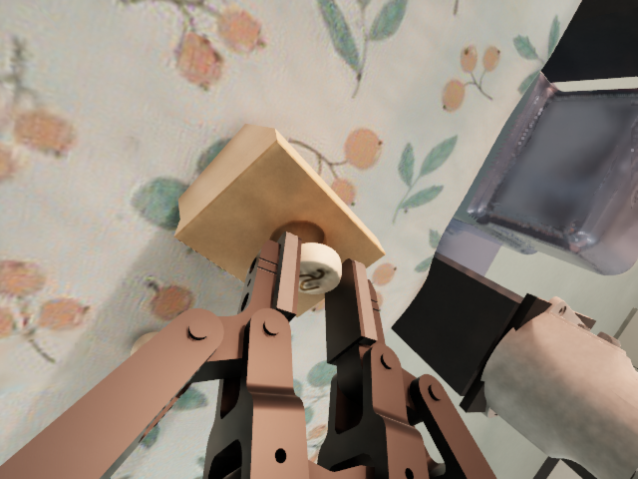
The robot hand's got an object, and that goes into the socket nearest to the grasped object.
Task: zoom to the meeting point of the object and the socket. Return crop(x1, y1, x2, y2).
crop(250, 180, 380, 310)
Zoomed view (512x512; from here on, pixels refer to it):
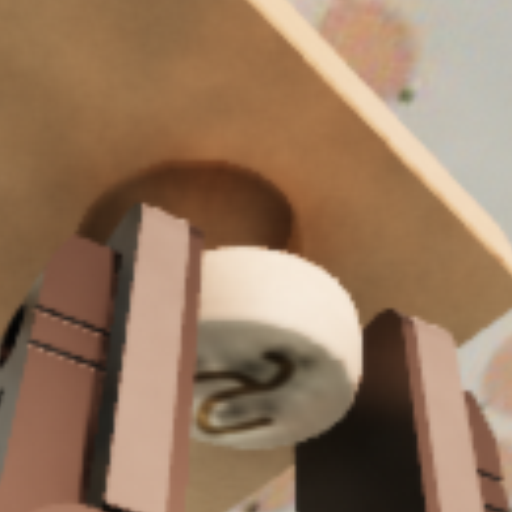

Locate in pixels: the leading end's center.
[249, 314]

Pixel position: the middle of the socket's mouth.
[188, 257]

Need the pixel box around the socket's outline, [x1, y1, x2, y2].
[70, 158, 302, 345]

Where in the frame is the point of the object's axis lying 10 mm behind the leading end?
[243, 389]

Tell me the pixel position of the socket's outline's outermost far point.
[208, 342]

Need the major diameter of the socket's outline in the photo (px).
233 px

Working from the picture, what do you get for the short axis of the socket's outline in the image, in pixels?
185 px

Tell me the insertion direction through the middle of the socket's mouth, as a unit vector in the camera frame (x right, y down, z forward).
[-0.17, -0.57, 0.81]

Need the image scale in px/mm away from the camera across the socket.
6.9

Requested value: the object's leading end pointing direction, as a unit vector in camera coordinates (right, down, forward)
[0.05, -0.73, 0.68]

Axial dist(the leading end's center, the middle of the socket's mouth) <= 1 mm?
no

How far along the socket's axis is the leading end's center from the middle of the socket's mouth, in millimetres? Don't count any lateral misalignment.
12.3 mm

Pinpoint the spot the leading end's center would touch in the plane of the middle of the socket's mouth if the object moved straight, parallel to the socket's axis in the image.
[233, 249]

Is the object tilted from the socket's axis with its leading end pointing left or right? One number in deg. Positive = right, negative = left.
14

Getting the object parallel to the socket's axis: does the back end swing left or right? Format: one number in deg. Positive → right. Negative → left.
14

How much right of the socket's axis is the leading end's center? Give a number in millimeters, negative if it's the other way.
5.3

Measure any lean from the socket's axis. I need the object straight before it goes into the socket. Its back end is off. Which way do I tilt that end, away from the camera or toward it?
Toward the camera.

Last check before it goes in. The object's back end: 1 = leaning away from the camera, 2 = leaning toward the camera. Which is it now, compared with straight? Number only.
1

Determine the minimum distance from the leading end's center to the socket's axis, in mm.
5.3 mm
